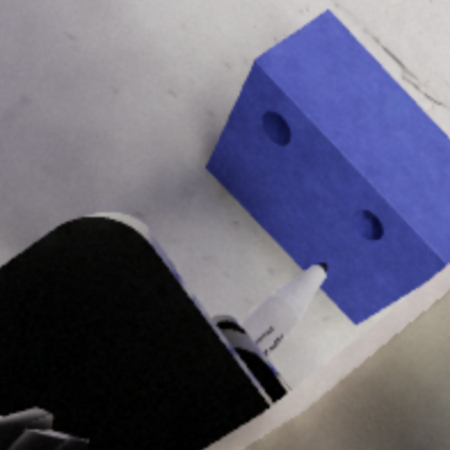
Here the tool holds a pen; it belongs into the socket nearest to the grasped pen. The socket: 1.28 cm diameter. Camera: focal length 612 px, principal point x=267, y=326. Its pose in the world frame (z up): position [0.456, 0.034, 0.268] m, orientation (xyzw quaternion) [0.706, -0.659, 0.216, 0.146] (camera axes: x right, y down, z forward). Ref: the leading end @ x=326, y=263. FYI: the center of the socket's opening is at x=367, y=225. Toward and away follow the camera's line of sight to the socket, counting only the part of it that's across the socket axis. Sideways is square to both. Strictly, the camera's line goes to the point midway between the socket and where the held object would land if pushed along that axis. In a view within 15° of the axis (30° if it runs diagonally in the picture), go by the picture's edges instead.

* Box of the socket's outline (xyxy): [352, 209, 383, 240]
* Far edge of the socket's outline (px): x=359, y=233
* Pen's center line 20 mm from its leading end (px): x=292, y=299
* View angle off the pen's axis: 49°
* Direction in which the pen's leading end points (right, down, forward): [0.58, -0.61, 0.54]
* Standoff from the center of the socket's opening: 21 mm
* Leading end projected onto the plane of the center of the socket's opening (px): x=364, y=227
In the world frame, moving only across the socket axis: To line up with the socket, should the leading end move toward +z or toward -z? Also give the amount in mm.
+z, 2 mm
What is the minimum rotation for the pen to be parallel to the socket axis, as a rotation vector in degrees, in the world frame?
[-5, -5, 1]
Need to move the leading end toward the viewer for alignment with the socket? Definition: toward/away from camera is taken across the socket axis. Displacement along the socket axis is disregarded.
Yes
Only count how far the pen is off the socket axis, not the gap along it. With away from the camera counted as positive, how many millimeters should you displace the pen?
-2 mm
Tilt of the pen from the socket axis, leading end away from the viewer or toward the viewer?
Away
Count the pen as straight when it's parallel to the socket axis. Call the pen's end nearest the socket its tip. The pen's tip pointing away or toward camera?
away
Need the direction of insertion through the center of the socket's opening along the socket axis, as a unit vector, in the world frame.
[0.70, -0.71, 0.00]
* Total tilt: 7°
